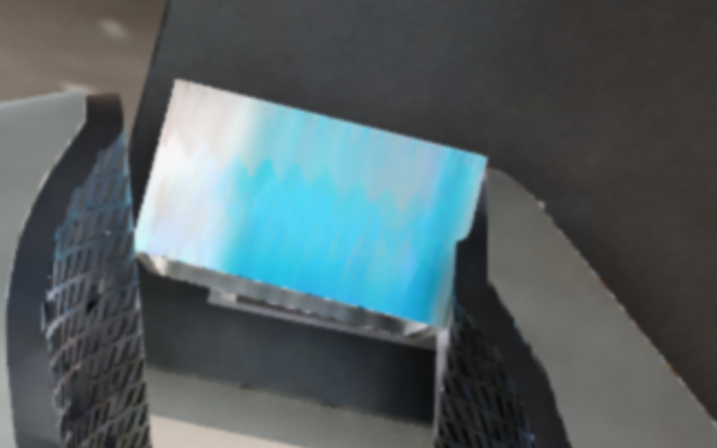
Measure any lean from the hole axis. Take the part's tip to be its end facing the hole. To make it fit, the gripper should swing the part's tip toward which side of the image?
Right
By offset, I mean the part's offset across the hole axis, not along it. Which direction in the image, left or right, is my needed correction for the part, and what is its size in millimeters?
Right, 7.2 mm
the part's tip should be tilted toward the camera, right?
yes
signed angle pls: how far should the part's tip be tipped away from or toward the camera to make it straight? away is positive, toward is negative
-12°
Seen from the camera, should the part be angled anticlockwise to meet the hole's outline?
Yes
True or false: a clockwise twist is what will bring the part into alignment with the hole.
False
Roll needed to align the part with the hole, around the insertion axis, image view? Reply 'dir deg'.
ccw 2
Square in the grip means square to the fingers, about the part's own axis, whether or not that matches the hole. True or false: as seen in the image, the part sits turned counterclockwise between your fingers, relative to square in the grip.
False
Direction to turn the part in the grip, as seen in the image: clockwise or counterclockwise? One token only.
counterclockwise
